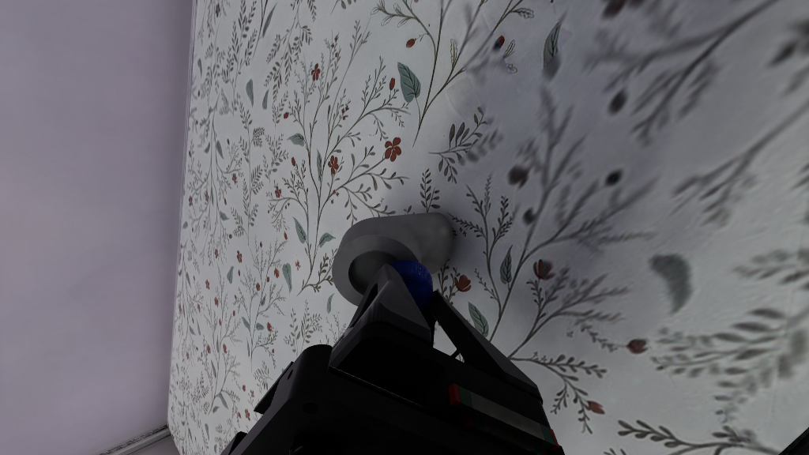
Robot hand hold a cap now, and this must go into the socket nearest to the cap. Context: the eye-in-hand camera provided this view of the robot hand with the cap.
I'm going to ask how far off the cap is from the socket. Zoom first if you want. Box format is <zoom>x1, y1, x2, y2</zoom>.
<zoom>270, 190, 470, 390</zoom>
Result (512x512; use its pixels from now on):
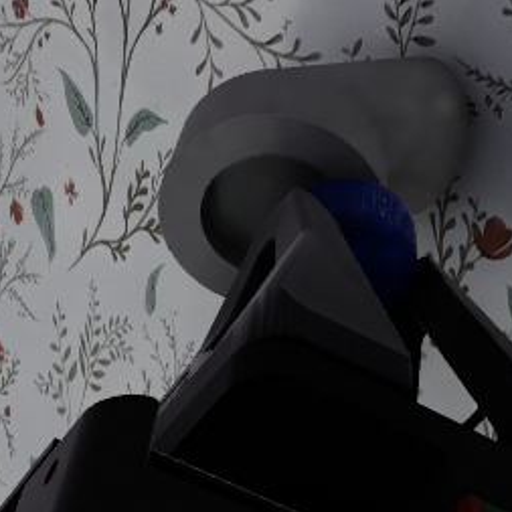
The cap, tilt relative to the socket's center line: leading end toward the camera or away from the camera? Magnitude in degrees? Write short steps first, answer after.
Leading end at (346, 234)
10 mm back along its center line: (346, 264)
If it were straight, that would be at (346, 262)
The difference has a component of 2.4 px away from the camera
At about 3.94 px/mm, that's 2.4 / 3.94 = 0.6 mm
Its tail end leans asin(0.6 / 10) = 3° that way, so its leading end points toward the camera
=> 3° toward
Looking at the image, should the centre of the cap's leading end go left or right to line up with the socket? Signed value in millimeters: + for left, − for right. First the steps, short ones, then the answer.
Leading end at (346, 234), socket at (273, 218)
Gap along the axis ≈ 1.8 mm
Pushed straight in, it lands at (346, 229)
Its miss has a component of 74.3 px right
Scale that way ≈ 4.55 px/mm
Offset = 74.3 / 4.55 = 16.3 mm
=> +16.3
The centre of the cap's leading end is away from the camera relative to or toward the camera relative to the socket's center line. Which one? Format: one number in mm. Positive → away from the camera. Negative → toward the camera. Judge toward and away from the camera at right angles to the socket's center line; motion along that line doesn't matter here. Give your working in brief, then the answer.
Leading end at (346, 234), socket at (273, 218)
Gap along the axis ≈ 1.8 mm
Pushed straight in, it lands at (346, 229)
Its miss has a component of 5.6 px away from the camera
Scale that way ≈ 3.81 px/mm
Offset = 5.6 / 3.81 = 1.5 mm
=> +1.5
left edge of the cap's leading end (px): (277, 229)
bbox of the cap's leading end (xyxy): [277, 177, 415, 287]
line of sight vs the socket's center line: 34°
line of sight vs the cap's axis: 38°
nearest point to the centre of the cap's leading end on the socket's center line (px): (272, 222)
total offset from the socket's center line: 16.4 mm
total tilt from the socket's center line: 4°
